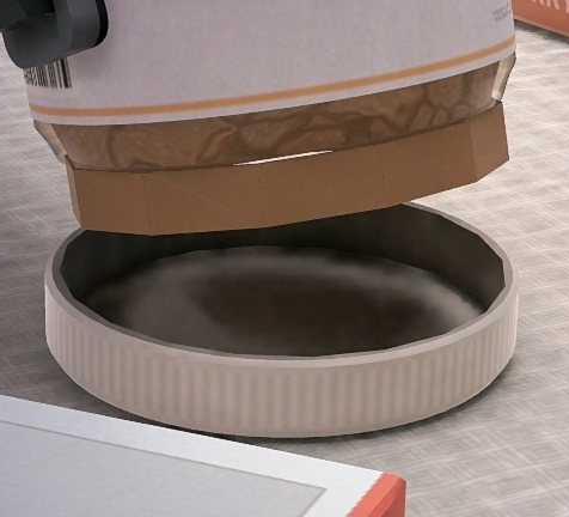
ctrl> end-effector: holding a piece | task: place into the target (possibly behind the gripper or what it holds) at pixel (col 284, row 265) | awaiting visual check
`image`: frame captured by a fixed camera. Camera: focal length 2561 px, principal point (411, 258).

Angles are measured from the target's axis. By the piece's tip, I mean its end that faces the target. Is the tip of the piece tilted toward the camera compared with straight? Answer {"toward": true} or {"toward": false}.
{"toward": true}

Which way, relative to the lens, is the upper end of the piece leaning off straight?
Away from the lens

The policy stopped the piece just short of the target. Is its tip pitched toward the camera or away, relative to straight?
Its tip is pitched toward the camera.

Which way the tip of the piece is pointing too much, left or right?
It points too much to the right.

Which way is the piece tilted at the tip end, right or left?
Right

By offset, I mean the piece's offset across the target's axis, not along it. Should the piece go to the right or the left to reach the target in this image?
The left

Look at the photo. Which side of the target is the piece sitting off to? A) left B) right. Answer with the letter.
B

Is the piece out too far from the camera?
Yes
